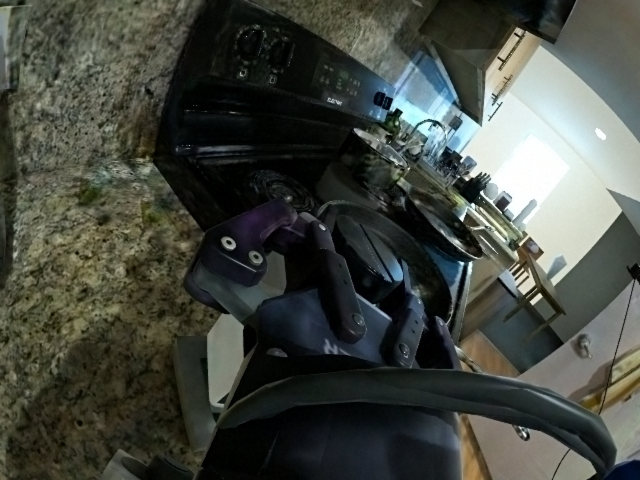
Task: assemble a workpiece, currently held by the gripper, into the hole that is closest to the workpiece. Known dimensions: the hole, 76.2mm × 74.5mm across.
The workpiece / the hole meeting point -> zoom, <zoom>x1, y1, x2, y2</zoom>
<zoom>110, 150, 440, 480</zoom>
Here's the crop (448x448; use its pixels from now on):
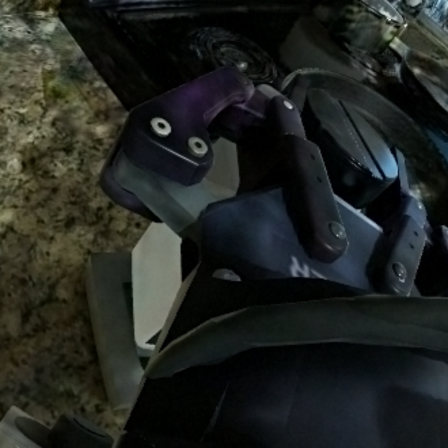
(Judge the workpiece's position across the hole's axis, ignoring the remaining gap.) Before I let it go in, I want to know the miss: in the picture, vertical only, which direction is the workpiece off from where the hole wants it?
Up
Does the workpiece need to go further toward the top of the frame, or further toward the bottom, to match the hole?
Further toward the bottom
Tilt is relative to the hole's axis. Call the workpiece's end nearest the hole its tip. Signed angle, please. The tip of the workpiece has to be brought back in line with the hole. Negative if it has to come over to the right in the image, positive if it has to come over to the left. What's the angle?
-8.2°
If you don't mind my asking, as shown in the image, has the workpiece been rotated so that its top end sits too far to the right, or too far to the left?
Its top end sits 8.2° too far to the right.
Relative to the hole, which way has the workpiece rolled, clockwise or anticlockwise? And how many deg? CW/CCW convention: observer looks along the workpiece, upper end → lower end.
11.2 deg clockwise
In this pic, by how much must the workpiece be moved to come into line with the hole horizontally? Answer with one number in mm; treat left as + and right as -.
-3.7 mm
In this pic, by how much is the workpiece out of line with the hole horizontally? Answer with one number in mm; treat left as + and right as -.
+3.7 mm
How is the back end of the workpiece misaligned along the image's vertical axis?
Tilted up
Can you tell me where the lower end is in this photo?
[181, 303]
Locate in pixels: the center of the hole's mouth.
[180, 314]
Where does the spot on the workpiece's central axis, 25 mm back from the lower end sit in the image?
[198, 288]
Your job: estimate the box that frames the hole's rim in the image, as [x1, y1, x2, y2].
[119, 264, 242, 373]
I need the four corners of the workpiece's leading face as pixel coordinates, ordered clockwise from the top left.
[131, 248], [218, 267], [235, 355], [134, 348]
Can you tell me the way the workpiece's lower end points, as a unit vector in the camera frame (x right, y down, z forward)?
[-0.61, 0.70, 0.39]
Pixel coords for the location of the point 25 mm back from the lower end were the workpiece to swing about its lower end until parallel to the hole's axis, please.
[192, 290]
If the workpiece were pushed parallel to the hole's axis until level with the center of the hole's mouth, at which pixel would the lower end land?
[175, 310]
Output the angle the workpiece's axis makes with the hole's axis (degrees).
10.6
